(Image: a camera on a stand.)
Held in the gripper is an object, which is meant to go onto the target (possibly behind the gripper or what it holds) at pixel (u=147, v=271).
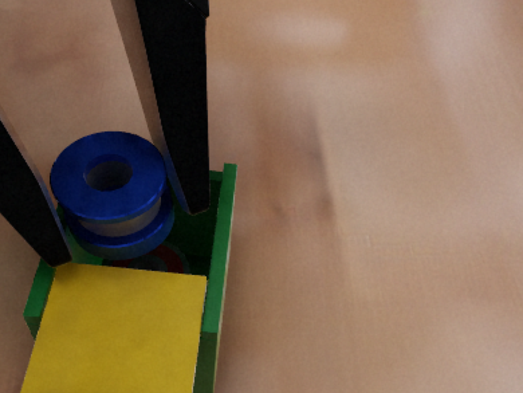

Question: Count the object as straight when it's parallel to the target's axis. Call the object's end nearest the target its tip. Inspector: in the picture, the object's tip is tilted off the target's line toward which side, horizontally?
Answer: Right
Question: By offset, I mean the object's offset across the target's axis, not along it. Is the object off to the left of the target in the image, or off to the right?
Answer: It's off to the left.
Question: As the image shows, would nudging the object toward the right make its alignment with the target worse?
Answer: No
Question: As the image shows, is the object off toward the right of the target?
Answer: No
